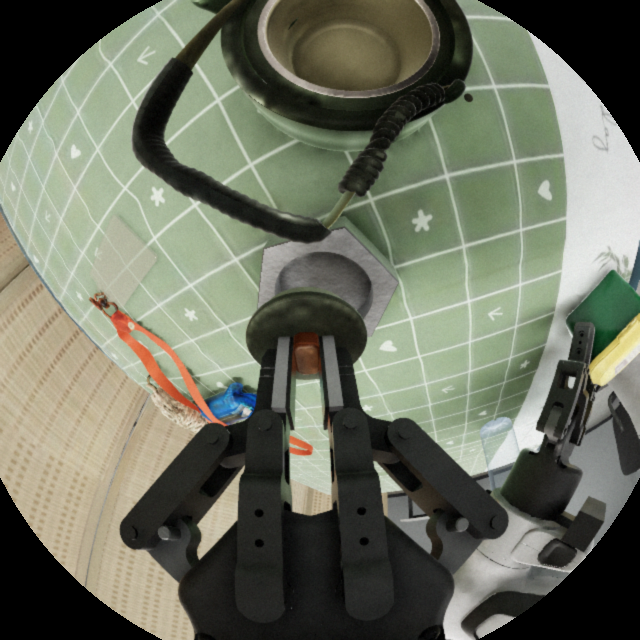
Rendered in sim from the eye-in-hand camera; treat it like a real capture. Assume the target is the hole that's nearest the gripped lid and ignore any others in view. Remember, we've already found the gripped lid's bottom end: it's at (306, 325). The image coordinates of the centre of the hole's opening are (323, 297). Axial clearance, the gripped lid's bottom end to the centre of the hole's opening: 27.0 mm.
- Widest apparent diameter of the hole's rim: 99 px
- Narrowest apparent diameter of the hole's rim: 80 px
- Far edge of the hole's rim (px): (317, 332)
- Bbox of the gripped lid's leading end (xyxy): [259, 286, 353, 355]
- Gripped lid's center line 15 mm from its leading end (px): (306, 347)
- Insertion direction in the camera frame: [0.08, -0.65, 0.75]
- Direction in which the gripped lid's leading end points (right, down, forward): [-0.05, -0.67, 0.75]
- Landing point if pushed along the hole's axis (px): (311, 295)

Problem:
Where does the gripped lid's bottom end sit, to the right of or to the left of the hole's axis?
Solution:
Left

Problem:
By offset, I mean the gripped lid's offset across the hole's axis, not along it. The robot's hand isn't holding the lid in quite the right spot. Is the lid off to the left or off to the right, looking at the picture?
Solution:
It's off to the left.

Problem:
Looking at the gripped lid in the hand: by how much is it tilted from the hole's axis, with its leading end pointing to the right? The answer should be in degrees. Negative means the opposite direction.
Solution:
-7
